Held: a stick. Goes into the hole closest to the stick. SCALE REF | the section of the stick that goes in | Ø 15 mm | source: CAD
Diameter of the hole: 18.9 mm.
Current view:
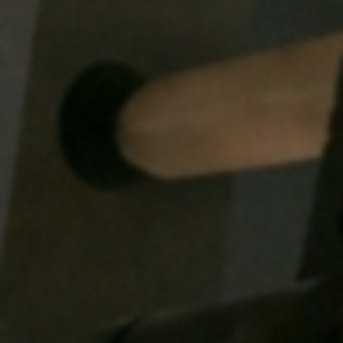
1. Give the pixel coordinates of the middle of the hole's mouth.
(113, 126)
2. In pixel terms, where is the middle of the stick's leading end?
(143, 132)
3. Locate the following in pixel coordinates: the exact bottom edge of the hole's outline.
(116, 193)
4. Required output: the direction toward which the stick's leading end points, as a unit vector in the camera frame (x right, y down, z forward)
[-0.80, 0.18, 0.58]
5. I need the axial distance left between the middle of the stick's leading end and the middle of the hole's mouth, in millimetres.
1 mm
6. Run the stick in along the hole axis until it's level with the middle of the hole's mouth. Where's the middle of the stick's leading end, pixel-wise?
(138, 133)
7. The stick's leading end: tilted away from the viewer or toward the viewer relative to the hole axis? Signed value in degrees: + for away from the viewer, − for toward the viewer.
1
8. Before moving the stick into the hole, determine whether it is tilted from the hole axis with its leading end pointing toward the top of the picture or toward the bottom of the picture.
Down
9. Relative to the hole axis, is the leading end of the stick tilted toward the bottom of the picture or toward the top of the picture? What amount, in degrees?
Down, 5°
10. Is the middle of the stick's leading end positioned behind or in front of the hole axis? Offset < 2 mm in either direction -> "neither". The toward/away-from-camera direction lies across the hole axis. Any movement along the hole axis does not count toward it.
Behind
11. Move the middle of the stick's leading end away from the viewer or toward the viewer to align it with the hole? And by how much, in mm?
Toward, 5 mm
